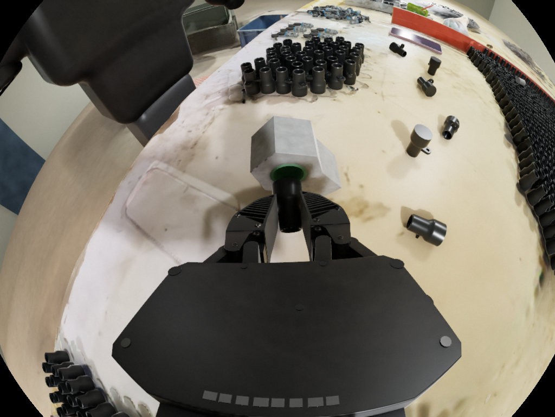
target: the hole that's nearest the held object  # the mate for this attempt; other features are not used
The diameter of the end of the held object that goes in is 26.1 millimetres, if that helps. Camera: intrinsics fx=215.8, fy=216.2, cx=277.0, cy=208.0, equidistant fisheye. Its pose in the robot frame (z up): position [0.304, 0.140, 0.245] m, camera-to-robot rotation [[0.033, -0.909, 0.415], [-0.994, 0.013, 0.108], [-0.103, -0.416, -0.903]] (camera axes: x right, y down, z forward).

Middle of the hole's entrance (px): (288, 175)
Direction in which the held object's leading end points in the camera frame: [-0.07, -0.94, 0.34]
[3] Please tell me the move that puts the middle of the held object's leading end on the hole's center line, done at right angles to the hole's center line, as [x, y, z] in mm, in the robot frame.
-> [0.2, -2.5, 5.8]
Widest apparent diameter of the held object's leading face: 30 px
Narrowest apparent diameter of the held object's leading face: 13 px
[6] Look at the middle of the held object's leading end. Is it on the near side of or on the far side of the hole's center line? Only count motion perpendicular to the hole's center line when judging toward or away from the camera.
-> Far side
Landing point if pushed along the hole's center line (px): (286, 178)
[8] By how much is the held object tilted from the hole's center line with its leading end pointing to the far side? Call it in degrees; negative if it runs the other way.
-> -5
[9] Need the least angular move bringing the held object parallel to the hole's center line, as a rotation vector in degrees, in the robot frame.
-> [0, 5, -1]
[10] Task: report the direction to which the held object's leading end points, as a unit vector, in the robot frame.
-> [0.99, 0.10, 0.09]
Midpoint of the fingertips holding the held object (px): (289, 208)
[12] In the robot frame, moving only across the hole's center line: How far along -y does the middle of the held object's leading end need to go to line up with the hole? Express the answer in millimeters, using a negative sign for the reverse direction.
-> +2.5
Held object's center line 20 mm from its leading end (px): (288, 206)
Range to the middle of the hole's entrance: 18.9 cm
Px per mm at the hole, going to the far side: 0.6
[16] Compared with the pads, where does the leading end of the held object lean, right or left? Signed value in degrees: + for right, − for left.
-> -2
